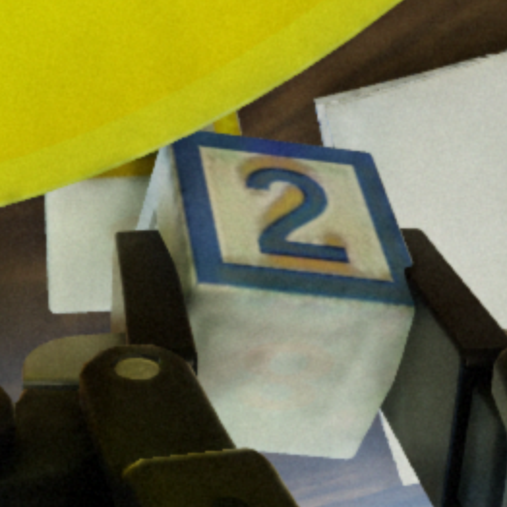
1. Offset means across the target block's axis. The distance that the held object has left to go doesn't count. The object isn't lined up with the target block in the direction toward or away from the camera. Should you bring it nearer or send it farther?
Farther
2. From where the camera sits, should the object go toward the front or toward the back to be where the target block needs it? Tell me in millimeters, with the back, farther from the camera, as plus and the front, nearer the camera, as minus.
+5.7 mm
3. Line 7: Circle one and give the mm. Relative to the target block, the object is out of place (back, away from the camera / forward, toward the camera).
Forward, toward the camera, 5.7 mm
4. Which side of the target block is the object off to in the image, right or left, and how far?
Right, 14.7 mm
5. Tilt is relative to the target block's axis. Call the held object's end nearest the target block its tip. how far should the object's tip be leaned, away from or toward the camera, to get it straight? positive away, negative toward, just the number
-3°
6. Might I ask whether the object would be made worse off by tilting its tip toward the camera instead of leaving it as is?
No
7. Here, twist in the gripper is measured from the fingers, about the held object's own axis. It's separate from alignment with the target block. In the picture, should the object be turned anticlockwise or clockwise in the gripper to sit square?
anticlockwise
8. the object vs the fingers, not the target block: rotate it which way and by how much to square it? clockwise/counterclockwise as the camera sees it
counterclockwise, 9°
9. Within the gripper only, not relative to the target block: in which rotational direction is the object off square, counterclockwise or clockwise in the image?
Clockwise
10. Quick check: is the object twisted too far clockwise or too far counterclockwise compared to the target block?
clockwise
